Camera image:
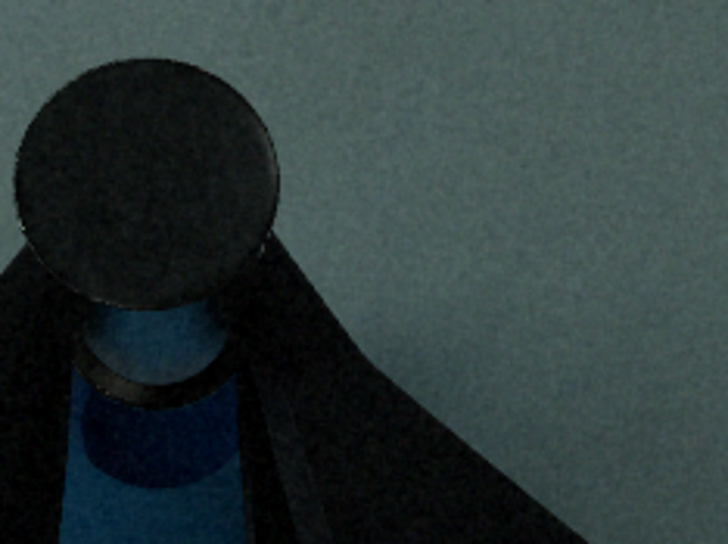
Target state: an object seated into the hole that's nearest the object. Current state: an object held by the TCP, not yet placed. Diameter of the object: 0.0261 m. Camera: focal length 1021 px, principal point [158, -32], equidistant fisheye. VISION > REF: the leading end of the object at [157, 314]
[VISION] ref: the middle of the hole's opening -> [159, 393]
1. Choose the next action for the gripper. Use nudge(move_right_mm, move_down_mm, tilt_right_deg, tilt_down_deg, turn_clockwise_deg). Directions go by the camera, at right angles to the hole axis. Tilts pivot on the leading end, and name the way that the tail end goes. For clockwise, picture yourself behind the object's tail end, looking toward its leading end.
nudge(0.1, 8.4, 0, -5, 0)
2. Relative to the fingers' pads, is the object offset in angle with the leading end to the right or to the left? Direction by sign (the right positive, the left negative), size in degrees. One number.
0
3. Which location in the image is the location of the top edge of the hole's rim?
[159, 300]
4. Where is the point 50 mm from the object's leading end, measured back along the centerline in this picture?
[149, 225]
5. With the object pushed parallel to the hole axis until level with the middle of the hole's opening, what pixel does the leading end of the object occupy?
[158, 337]
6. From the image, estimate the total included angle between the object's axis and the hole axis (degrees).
5 deg
